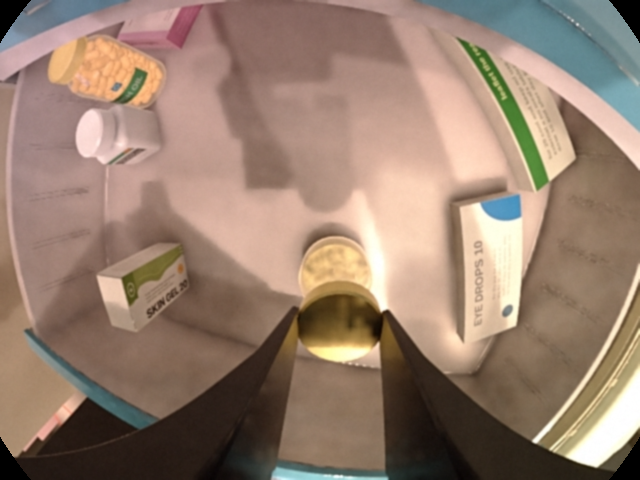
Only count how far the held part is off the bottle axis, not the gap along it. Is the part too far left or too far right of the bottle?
right
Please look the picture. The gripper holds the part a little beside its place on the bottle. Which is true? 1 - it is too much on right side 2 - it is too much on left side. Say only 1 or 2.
1
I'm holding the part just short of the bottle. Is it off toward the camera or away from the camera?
It's off toward the camera.
